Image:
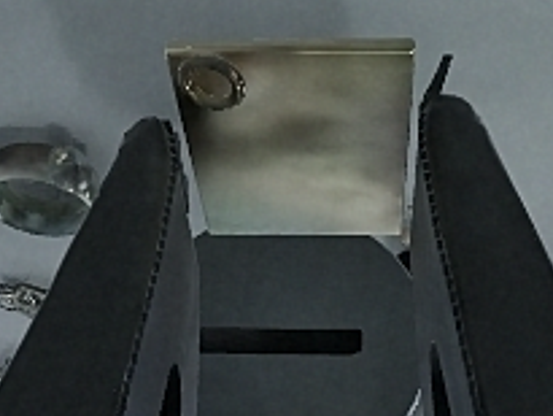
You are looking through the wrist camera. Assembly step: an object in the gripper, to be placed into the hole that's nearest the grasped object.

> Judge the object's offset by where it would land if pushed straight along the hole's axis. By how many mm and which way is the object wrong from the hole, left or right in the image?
6 mm right

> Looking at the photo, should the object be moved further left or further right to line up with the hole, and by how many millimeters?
Further left, 6 mm

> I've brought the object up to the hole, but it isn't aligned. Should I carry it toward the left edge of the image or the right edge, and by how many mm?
The left edge, 6 mm

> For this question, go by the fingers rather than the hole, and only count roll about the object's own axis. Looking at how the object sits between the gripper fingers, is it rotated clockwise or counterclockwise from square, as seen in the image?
Clockwise

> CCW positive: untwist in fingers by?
+2°

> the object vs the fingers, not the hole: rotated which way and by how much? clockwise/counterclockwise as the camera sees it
clockwise, 2°

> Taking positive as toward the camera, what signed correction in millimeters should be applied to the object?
-3 mm
